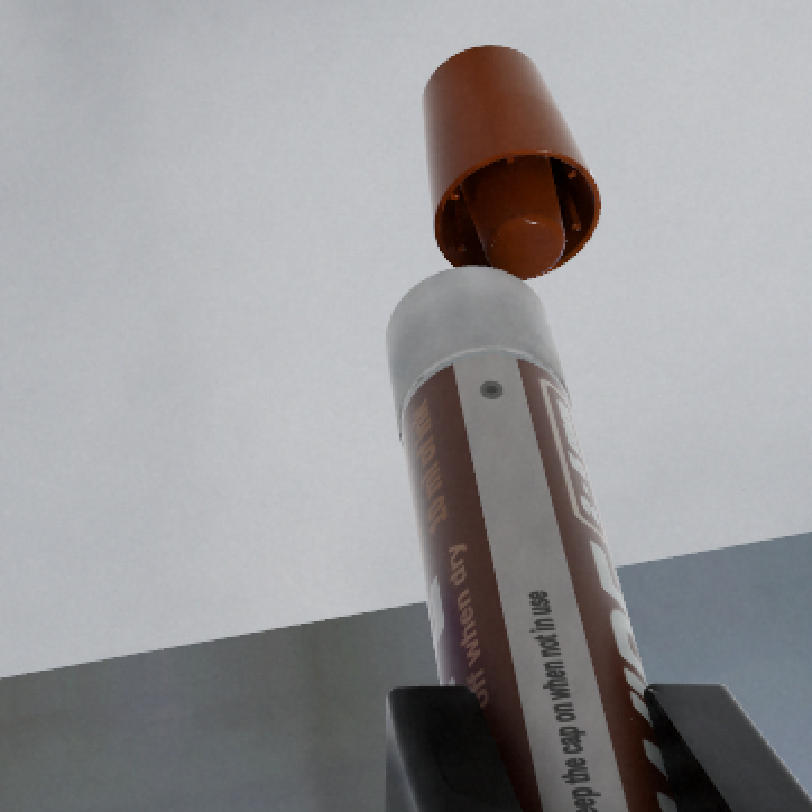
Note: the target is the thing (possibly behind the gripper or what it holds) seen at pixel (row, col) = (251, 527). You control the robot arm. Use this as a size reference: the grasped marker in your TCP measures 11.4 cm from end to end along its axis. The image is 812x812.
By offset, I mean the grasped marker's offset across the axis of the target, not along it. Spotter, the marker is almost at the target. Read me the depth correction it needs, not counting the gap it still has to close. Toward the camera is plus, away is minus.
+4.2 mm
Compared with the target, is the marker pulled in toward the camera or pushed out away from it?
Pushed out
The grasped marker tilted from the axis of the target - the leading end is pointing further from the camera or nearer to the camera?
further
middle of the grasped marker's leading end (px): (466, 335)
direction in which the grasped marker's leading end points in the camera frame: [-0.04, -0.60, 0.80]
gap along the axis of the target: 5.9 mm
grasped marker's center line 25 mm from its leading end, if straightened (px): (507, 502)
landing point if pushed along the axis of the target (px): (457, 299)
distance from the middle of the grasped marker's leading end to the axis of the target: 9.6 mm
